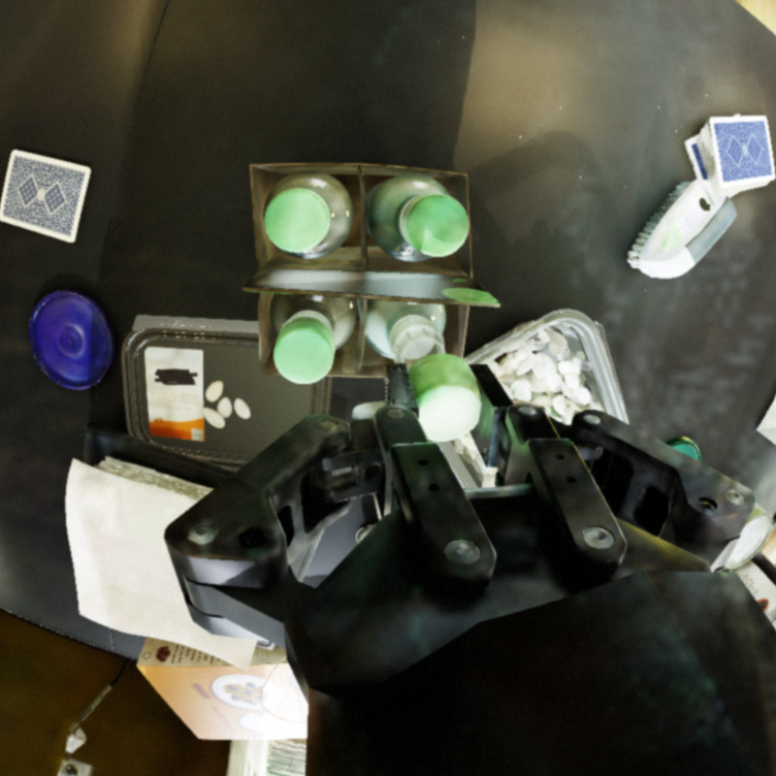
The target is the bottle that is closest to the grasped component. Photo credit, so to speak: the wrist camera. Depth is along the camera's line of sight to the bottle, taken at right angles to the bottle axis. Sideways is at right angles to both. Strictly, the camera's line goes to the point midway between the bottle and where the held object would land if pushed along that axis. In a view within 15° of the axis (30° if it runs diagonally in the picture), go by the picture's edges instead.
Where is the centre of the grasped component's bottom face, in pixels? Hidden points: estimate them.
(438, 382)

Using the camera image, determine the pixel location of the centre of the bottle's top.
(423, 358)

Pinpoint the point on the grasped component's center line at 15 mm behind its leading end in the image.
(445, 409)

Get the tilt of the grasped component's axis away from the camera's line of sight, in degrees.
37°

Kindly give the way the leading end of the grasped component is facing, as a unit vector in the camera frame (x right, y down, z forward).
[-0.02, -0.55, 0.84]

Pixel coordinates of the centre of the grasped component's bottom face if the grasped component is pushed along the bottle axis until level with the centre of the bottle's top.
(422, 351)

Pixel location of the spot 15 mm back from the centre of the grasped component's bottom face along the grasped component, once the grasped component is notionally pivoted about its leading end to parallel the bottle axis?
(447, 400)

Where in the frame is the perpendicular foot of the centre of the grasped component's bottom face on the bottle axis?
(439, 390)

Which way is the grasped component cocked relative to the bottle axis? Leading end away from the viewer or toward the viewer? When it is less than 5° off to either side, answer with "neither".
toward

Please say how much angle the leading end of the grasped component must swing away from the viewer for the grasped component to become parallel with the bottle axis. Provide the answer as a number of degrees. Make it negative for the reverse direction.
+12

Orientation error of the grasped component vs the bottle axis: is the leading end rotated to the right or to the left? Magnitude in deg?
right, 7°

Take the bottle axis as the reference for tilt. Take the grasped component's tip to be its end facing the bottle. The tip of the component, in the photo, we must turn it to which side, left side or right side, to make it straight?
left

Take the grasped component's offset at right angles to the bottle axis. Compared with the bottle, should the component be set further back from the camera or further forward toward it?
Further back
